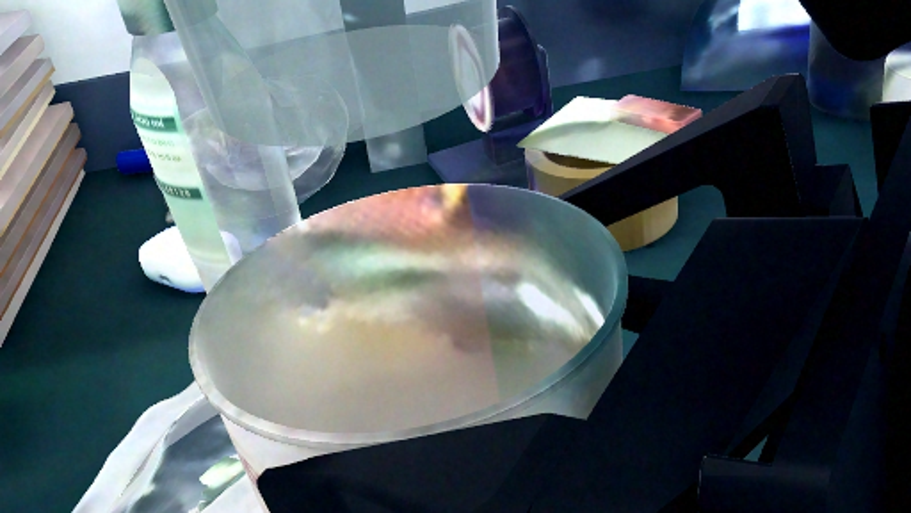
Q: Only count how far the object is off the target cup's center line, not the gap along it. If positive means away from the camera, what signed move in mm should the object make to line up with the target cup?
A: -3.4 mm
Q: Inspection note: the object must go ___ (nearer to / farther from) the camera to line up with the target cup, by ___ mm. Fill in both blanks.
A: Nearer to, 3.4 mm
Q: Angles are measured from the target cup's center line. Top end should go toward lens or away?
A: away
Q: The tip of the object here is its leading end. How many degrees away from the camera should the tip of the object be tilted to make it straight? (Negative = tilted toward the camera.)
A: -2°
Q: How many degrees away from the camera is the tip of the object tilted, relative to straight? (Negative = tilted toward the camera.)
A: 2°
